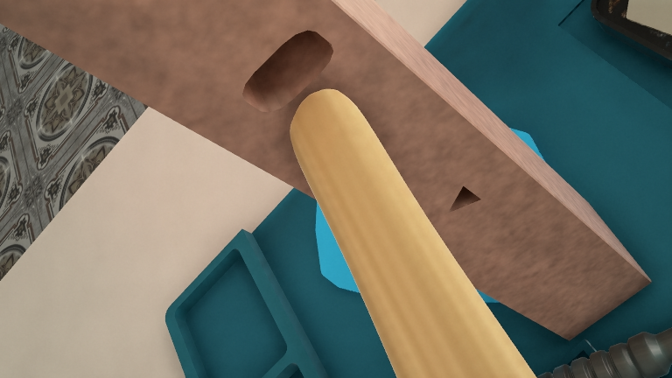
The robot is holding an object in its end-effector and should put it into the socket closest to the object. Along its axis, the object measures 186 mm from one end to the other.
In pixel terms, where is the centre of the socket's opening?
(287,72)
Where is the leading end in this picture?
(310,102)
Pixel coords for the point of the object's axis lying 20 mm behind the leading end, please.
(367,207)
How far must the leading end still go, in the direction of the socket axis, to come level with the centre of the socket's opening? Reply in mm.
4.1 mm
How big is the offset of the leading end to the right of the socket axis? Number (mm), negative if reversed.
+0.8
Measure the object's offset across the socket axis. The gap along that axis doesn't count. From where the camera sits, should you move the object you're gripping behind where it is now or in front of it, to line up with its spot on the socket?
In front
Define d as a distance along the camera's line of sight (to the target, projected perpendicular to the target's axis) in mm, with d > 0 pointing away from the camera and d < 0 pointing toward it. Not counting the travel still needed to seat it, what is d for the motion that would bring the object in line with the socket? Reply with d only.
-2.8
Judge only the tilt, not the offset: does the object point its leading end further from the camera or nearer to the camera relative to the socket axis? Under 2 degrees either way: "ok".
ok
